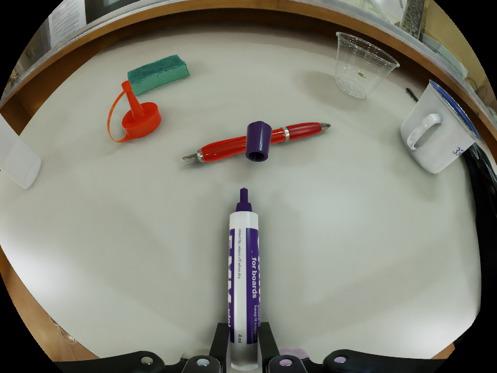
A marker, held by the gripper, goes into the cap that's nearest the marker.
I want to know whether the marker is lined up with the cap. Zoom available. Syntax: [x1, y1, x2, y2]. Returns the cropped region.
[190, 120, 320, 250]
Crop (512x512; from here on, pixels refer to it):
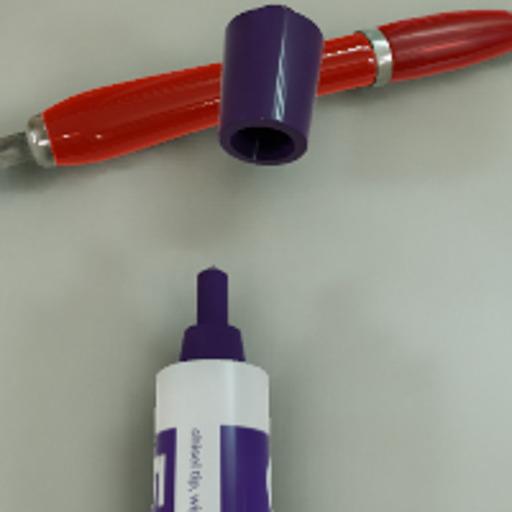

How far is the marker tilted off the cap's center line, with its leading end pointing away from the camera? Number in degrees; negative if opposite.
6

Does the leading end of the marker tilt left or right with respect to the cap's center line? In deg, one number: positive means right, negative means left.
-7

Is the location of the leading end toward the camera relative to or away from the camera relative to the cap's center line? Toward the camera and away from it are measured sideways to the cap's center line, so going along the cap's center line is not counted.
Away

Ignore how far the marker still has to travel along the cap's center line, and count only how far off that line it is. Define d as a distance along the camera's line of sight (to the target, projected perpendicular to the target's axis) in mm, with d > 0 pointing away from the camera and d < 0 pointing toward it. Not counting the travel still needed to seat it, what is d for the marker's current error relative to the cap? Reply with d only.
3.4

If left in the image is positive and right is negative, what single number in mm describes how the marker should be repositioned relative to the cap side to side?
-5.8 mm

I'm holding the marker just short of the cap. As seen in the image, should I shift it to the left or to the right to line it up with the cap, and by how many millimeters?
To the right, 5.8 mm

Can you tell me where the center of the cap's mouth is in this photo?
[262, 144]

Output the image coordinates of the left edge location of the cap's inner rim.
[230, 140]

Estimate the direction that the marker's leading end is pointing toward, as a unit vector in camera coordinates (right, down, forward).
[-0.01, -0.89, 0.46]

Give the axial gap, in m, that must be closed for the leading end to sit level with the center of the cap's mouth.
0.0220 m

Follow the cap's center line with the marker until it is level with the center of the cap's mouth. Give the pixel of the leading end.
[228, 150]

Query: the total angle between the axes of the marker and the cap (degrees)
9
